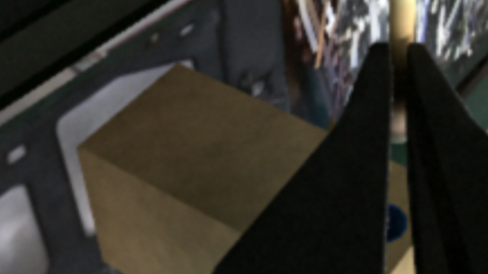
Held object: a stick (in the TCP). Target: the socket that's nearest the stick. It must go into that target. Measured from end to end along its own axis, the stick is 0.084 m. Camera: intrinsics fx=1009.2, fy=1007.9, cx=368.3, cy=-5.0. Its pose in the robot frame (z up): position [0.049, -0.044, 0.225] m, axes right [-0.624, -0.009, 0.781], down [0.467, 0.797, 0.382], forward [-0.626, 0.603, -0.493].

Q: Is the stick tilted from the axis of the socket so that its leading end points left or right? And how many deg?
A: 0.5° left
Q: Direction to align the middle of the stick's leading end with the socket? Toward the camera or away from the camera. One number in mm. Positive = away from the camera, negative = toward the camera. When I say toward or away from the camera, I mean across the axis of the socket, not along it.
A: 0.3
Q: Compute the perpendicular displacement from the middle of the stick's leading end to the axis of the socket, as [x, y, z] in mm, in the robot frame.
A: [1.3, 0.0, -2.2]
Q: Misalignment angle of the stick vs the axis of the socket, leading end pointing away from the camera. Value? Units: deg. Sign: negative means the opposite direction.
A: -6.0
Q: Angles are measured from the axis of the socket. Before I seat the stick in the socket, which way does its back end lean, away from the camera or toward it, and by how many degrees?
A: Away from the camera, by 6.0 degrees.
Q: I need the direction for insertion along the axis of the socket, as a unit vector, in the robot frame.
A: [0.00, 1.00, 0.00]
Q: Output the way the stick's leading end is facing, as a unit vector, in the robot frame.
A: [0.09, 0.99, 0.06]
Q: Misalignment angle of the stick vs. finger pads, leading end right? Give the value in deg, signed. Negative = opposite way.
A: -0.6
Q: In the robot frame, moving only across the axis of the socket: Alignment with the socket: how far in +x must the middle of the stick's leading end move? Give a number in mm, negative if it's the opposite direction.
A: 1.3
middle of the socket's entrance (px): (381, 222)
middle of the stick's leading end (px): (396, 135)
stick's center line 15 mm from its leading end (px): (399, 72)
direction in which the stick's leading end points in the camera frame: [-0.02, 0.86, 0.52]
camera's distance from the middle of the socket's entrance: 21.7 cm
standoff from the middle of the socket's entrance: 25.9 mm
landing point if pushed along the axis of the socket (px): (393, 223)
